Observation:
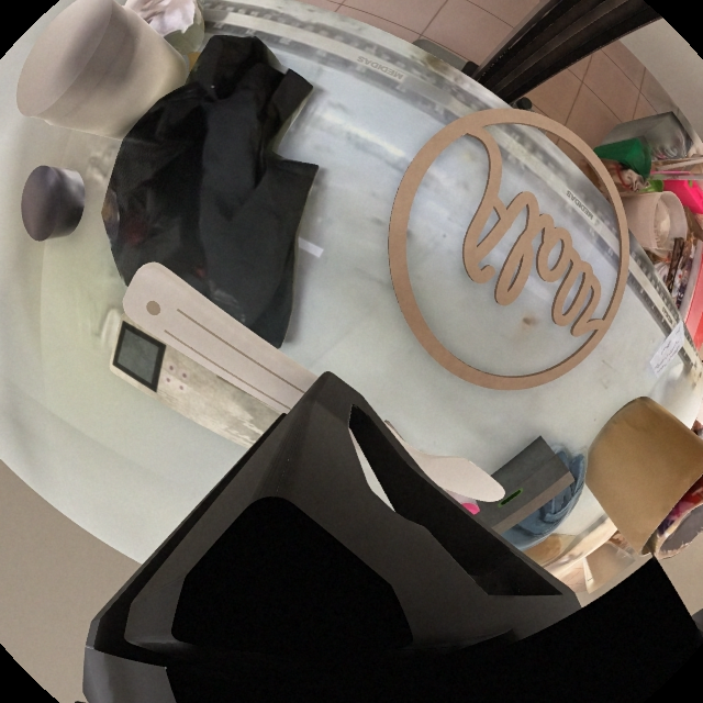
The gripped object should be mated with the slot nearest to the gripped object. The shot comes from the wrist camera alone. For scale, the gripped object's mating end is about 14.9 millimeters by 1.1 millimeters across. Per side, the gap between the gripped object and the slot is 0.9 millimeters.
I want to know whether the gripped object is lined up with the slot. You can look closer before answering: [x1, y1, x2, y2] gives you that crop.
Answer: [450, 430, 570, 550]
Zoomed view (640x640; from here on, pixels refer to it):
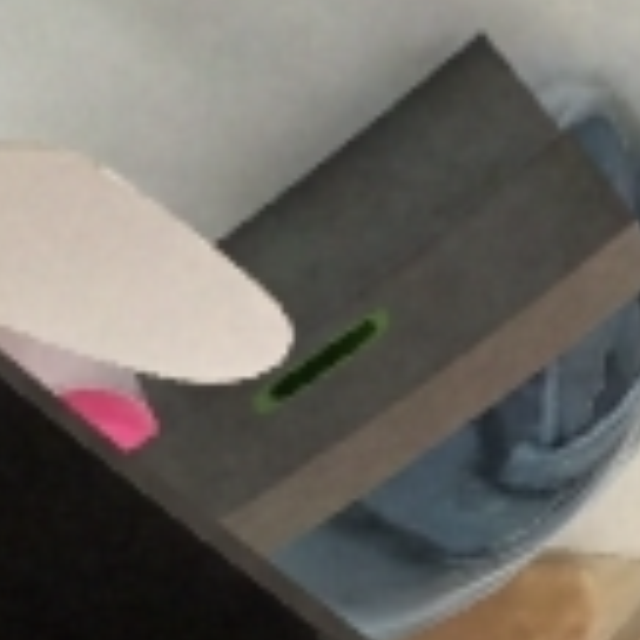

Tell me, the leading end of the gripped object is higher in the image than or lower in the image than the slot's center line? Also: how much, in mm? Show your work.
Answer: Leading end at (267, 365), slot at (321, 362)
Gap along the axis ≈ 34.4 mm
Pushed straight in, it lands at (358, 417)
Its miss has a component of 66.2 px toward the bottom of the picture
Scale that way ≈ 7.2 px/mm
Offset = 66.2 / 7.2 = 9.2 mm
Answer: lower, 9.2 mm

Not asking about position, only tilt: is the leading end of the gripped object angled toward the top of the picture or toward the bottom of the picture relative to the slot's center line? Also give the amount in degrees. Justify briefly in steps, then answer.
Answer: Leading end at (267, 365)
50 mm back along its center line: (64, 262)
If it were straight, that would be at (66, 247)
The difference has a component of 13.3 px toward the bottom of the picture
At about 10.35 px/mm, that's 13.3 / 10.35 = 1.3 mm
Its back end leans asin(1.3 / 50) = 1° that way, so its leading end points toward the top of the picture
Answer: up, 1 deg

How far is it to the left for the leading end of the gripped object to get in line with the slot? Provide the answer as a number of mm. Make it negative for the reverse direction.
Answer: +2.8

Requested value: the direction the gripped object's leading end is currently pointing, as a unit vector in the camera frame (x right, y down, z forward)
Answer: [0.70, 0.53, 0.49]

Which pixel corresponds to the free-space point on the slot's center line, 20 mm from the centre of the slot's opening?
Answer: (269, 329)

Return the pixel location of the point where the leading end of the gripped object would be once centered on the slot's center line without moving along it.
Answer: (225, 301)
